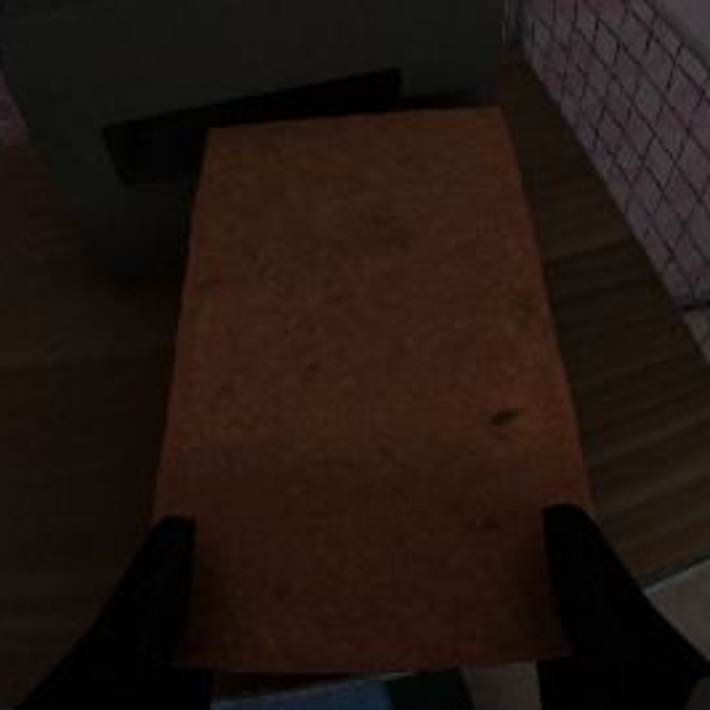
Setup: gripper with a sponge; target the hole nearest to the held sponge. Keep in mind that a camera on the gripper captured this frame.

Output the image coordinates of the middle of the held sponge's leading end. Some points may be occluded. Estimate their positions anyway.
[355, 138]
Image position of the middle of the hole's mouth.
[255, 132]
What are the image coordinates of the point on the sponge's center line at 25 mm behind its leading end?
[358, 222]
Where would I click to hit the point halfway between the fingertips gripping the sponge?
[368, 513]
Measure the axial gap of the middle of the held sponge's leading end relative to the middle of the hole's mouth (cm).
0.75
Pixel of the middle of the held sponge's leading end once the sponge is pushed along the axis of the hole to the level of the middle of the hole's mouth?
[348, 117]
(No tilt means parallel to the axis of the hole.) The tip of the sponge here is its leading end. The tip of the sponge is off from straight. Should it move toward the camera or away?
toward
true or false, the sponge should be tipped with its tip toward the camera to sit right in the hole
true
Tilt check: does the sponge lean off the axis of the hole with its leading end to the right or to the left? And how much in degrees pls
11.2° right
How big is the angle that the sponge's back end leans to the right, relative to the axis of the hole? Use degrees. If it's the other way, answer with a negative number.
-11.2
